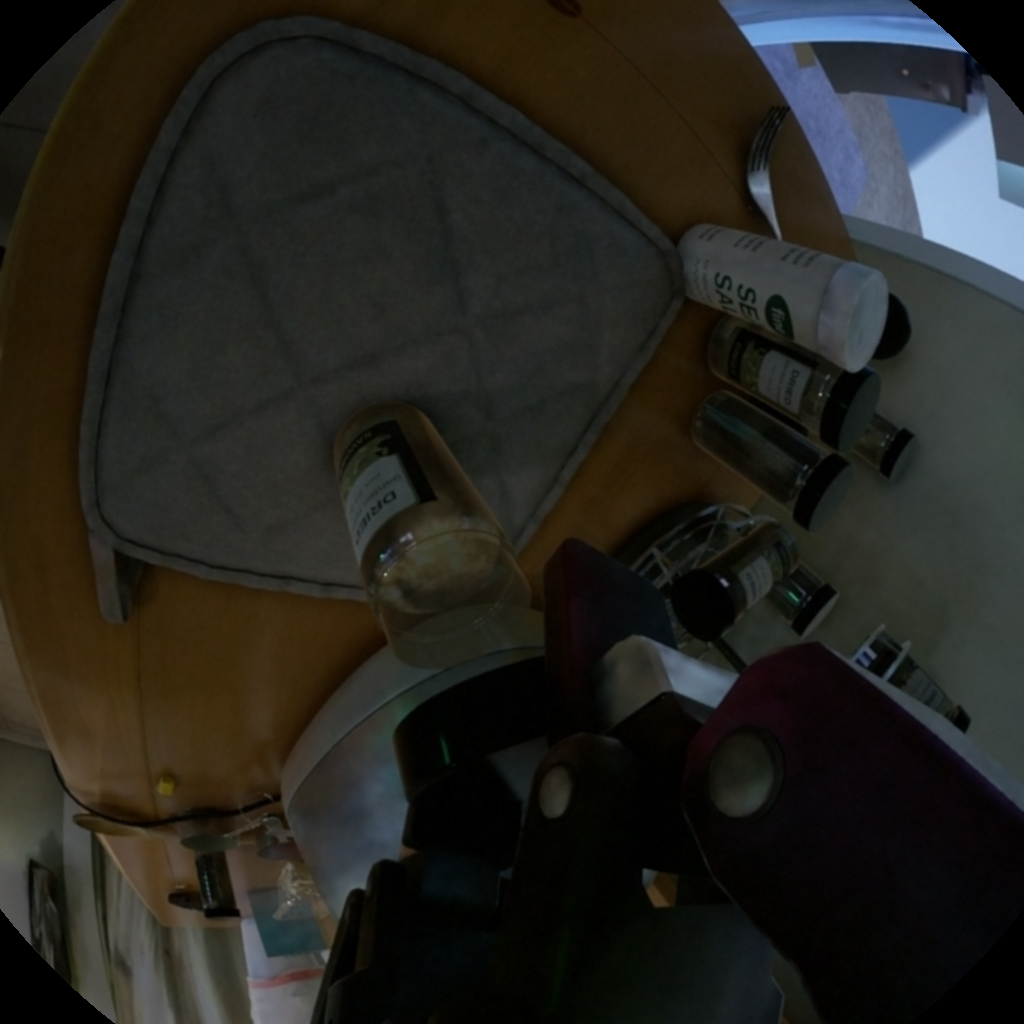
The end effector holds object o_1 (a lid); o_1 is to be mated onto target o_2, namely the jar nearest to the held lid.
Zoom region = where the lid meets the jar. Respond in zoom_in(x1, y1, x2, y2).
zoom_in(170, 340, 690, 860)
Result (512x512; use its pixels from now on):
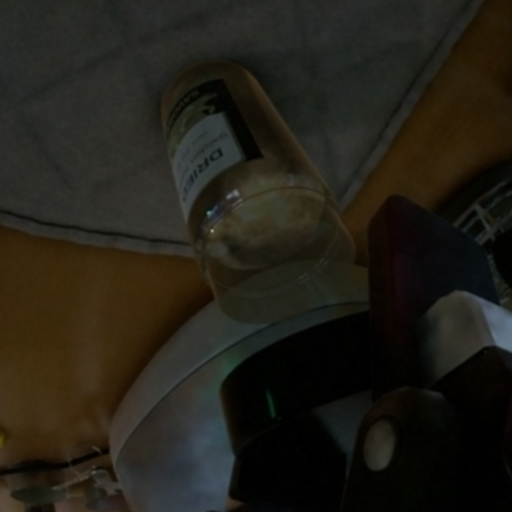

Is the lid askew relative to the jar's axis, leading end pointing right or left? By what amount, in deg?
Right, 8°

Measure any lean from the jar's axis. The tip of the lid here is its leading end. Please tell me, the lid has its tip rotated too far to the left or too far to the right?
Too far to the right.
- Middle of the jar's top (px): (288, 278)
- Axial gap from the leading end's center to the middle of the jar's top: 31 mm
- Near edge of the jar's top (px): (265, 231)
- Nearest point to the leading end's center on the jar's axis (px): (347, 390)
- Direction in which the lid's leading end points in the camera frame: [-0.30, -0.65, 0.70]

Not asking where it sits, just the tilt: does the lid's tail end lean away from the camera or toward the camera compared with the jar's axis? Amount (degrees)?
Away, 2°

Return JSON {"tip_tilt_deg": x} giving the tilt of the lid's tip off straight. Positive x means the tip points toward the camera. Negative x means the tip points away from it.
{"tip_tilt_deg": 2}
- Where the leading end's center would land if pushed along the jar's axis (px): (278, 252)
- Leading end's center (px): (341, 371)
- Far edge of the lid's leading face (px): (357, 400)

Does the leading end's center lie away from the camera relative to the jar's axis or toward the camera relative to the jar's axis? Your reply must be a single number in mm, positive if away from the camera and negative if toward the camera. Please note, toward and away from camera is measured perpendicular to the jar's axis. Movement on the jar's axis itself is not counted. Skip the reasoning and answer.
-10
